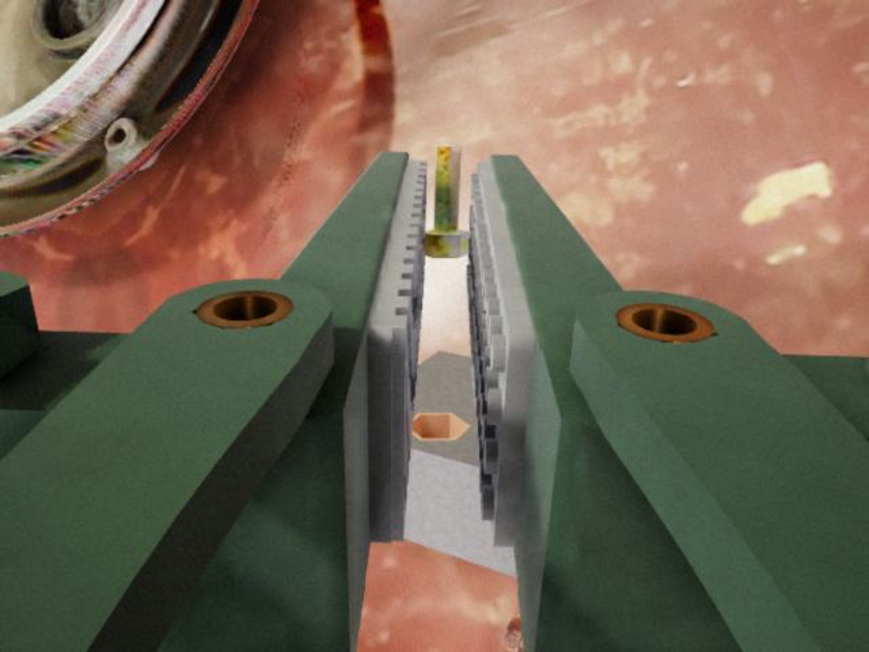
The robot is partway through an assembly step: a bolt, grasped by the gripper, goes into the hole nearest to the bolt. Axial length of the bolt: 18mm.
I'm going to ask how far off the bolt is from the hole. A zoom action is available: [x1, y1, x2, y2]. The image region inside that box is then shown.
[220, 110, 720, 610]
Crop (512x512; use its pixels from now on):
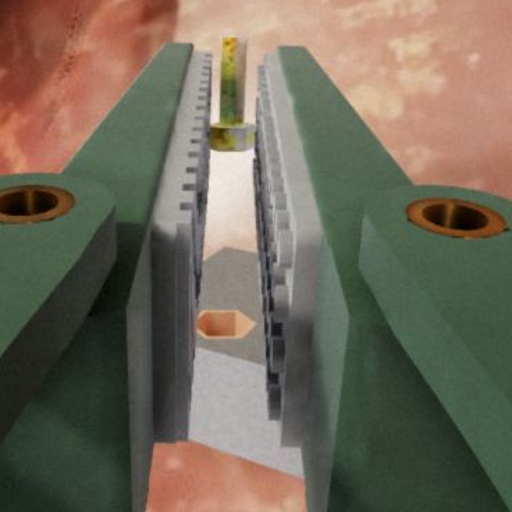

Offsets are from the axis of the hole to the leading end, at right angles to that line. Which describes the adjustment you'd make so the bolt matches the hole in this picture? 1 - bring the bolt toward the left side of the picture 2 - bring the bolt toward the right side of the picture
1

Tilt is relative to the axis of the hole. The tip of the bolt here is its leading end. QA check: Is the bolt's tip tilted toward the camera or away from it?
The tip is tilted 5° toward the camera.

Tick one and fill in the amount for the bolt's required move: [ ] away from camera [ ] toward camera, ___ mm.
Toward camera, 3.1 mm

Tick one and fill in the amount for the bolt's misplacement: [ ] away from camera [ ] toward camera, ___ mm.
Away from camera, 3.1 mm

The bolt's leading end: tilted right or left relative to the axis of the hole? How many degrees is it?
0 degrees
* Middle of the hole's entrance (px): [221, 323]
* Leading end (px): [230, 148]
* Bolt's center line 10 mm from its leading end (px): [230, 86]
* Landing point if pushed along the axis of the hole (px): [232, 315]
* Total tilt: 5 degrees
